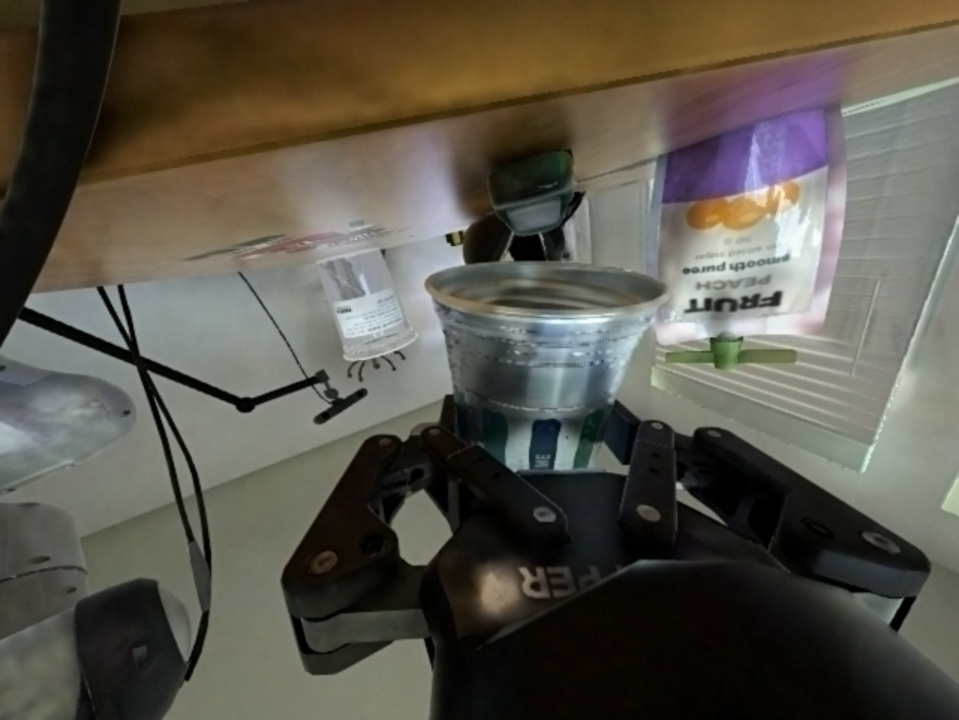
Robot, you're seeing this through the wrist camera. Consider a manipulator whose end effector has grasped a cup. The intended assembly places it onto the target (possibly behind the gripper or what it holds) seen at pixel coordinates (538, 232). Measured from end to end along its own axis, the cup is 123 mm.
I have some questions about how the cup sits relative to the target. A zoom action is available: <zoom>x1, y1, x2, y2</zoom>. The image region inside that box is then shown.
<zoom>380, 120, 730, 470</zoom>
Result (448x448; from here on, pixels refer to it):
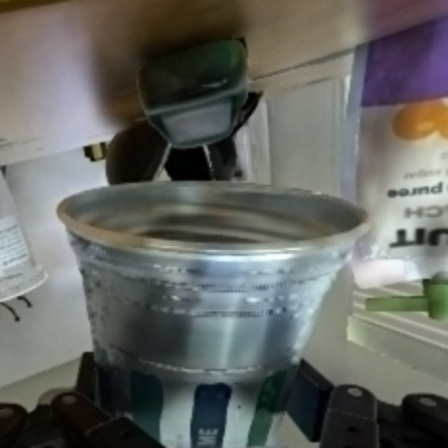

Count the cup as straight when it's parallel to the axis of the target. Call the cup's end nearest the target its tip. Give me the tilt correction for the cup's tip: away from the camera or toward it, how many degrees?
Away from the camera, 2°

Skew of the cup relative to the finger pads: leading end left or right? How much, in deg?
0°

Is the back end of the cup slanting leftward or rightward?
It slants leftward.

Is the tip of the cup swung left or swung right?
It's swung right.

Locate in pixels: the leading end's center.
(203, 201)

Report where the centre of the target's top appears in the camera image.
(202, 143)

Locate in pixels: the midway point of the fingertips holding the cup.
(181, 362)

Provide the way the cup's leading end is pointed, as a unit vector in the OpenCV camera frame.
[0.00, -0.89, -0.45]

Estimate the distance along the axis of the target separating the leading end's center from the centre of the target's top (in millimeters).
17 mm

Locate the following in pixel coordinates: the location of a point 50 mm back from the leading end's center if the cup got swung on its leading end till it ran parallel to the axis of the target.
(222, 333)

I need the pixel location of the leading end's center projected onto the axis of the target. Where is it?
(209, 201)

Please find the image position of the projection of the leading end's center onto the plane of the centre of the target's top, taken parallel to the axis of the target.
(196, 144)

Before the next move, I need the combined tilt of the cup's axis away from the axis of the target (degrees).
13°
